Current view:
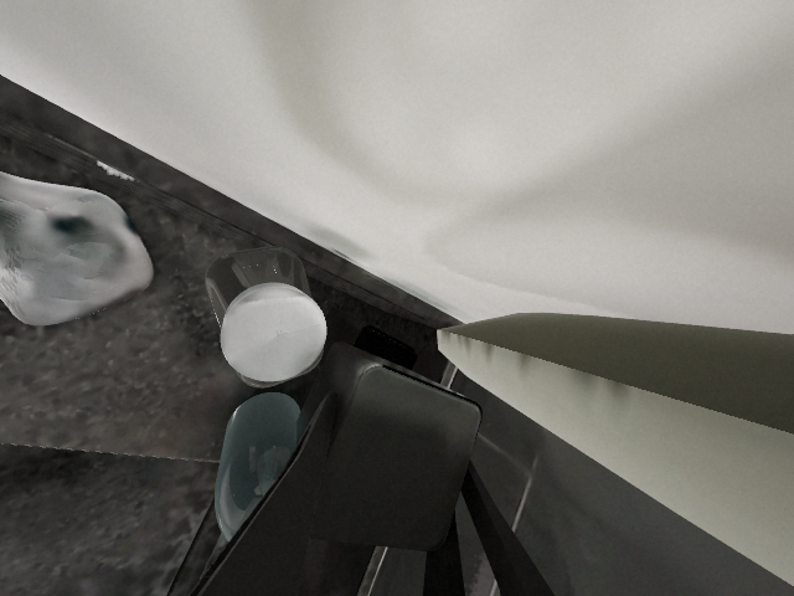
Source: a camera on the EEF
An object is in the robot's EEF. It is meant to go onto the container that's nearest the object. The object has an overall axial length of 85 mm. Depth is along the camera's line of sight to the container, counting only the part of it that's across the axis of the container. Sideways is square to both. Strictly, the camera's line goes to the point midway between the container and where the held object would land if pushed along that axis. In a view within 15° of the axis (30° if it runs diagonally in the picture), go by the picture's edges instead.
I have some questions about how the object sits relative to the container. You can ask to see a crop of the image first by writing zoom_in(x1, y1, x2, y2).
zoom_in(210, 270, 500, 560)
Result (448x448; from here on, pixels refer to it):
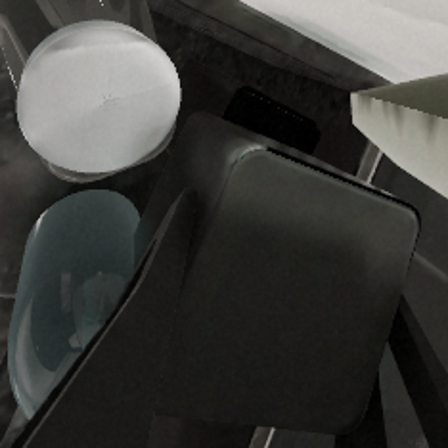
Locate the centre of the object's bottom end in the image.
(227,197)
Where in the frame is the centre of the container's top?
(265,158)
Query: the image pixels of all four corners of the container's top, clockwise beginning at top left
(249,91), (323,131), (279,220), (195,190)
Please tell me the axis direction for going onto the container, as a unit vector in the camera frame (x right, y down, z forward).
[-0.49, -0.10, 0.87]
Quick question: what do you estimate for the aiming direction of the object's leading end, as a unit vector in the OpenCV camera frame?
[-0.40, 0.06, 0.92]
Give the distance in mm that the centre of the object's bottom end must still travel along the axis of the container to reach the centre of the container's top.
30 mm
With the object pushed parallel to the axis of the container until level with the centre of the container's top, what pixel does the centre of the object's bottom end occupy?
(208,172)
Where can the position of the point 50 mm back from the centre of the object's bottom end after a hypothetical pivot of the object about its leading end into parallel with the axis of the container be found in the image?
(275,259)
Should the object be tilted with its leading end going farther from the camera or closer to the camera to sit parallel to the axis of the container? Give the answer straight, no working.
closer
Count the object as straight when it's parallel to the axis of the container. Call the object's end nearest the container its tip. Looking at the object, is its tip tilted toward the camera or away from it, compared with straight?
away
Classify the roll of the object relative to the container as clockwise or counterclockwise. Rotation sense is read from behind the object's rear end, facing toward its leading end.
counterclockwise
